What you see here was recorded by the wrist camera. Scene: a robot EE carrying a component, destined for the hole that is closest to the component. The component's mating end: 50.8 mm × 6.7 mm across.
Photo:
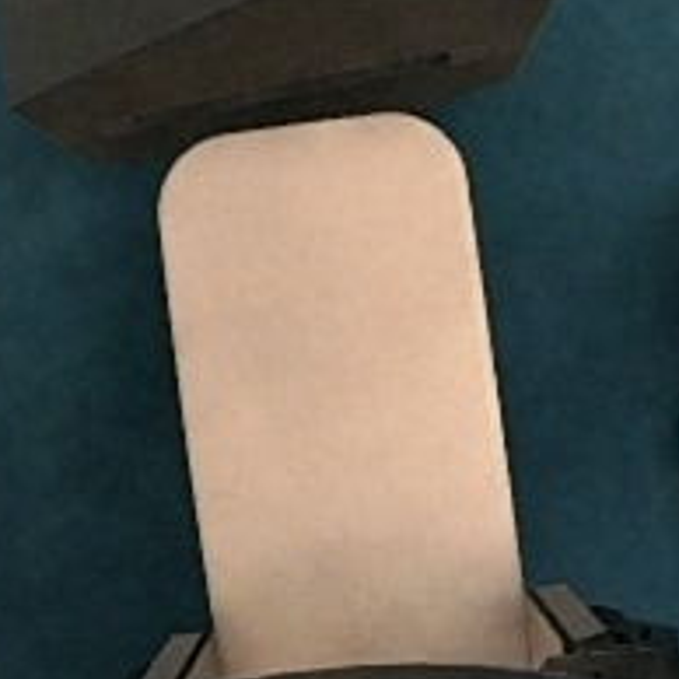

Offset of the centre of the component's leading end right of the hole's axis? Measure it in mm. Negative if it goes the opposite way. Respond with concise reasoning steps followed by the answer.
Leading end at (302, 124), hole at (292, 88)
Gap along the axis ≈ 5.9 mm
Pushed straight in, it lands at (296, 91)
Its miss has a component of 3.0 px right
Scale that way ≈ 6.08 px/mm
Offset = 3.0 / 6.08 = 0.5 mm
Answer: 0.5

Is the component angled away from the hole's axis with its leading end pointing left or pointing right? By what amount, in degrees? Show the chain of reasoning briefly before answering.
Leading end at (302, 124)
50 mm back along its center line: (343, 428)
If it were straight, that would be at (365, 424)
The difference has a component of 22.4 px left
At about 6.21 px/mm, that's 22.4 / 6.21 = 3.6 mm
Its tail end leans asin(3.6 / 50) = 4° that way, so its leading end points right
Answer: right, 4°

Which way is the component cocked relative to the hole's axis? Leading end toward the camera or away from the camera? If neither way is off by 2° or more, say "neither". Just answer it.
neither
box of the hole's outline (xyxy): [129, 49, 452, 128]
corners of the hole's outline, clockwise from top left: (129, 117), (452, 49), (448, 64), (140, 128)
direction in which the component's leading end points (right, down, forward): [-0.14, -0.99, 0.05]
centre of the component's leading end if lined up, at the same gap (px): (299, 122)
